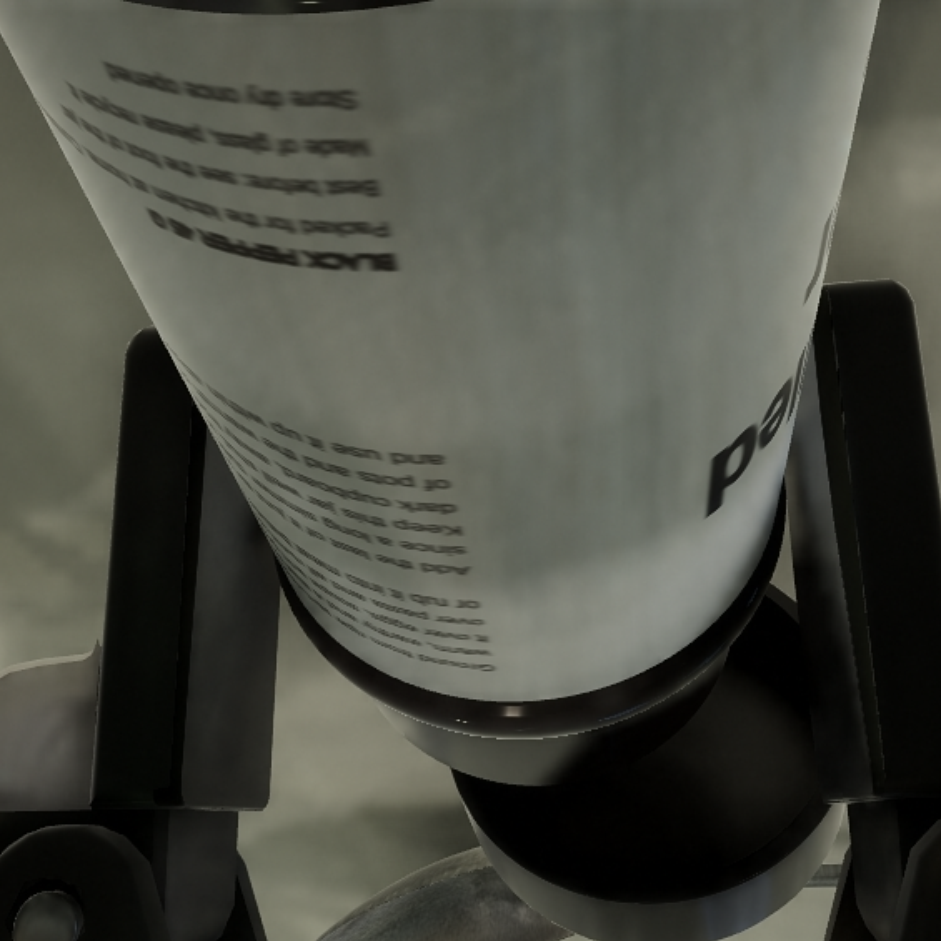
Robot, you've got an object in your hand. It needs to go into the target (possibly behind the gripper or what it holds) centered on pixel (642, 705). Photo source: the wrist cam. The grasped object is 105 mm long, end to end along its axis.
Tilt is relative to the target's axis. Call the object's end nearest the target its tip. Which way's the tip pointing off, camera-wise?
Away from the camera.

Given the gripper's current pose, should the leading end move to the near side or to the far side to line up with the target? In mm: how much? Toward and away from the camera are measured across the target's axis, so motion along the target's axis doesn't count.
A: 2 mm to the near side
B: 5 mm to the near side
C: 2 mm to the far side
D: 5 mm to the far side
B

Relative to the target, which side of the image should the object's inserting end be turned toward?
Right
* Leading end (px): (538, 599)
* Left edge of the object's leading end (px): (350, 629)
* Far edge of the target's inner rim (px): (612, 563)
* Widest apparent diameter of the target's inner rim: 370 px
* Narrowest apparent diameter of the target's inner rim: 318 px
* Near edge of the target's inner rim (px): (681, 880)
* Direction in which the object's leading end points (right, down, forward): [0.11, 0.51, 0.85]
